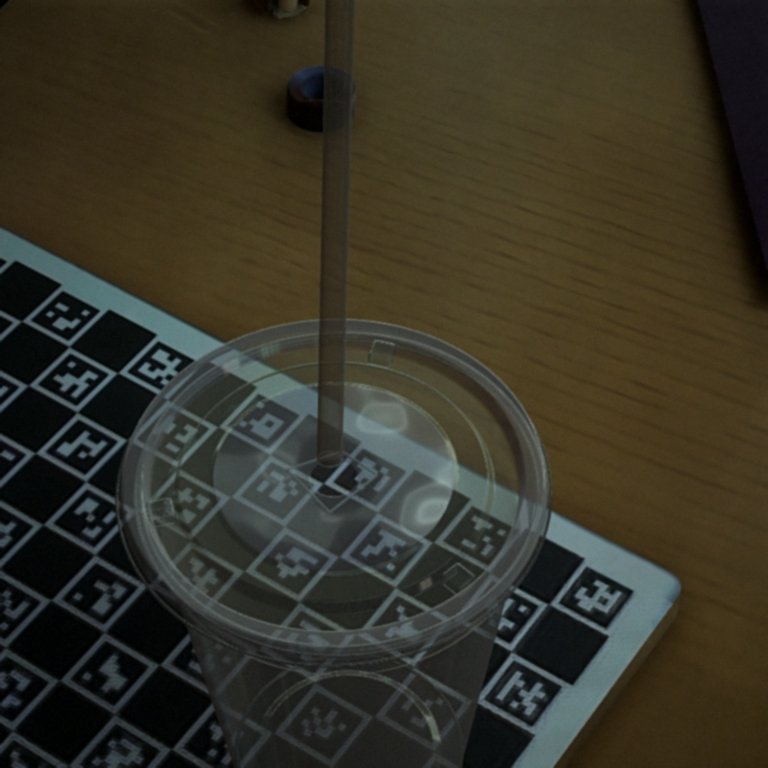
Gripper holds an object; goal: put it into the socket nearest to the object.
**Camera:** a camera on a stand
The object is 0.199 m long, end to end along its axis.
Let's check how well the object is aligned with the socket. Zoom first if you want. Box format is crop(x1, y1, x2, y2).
crop(210, 350, 440, 580)
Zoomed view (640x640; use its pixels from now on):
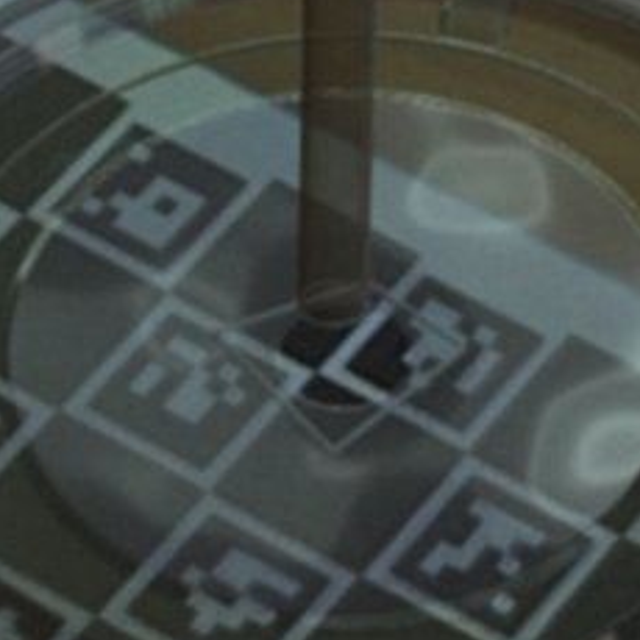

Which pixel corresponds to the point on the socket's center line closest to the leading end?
(330, 301)

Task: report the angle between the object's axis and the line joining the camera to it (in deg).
52

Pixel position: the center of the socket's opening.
(331, 359)

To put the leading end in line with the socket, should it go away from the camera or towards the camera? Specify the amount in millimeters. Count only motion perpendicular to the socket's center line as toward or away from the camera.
0.5 mm away

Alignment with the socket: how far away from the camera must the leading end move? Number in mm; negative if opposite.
0.5

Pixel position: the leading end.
(332, 305)

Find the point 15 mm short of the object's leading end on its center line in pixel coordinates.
(336, 159)

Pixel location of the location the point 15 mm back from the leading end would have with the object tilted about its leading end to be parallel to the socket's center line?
(331, 185)

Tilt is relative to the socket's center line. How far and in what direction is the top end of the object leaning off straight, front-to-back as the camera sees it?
12° away from the camera

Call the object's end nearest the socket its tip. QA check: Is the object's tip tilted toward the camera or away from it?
The tip is tilted 12° toward the camera.

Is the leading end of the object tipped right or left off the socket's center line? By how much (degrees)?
2° left

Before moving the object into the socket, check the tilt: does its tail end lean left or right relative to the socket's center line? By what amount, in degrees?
2° right

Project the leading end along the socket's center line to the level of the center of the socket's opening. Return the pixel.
(333, 363)

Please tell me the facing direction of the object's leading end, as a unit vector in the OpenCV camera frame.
[-0.03, 0.81, 0.59]

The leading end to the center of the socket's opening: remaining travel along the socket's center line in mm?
7.5 mm

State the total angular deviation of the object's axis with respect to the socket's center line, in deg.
12
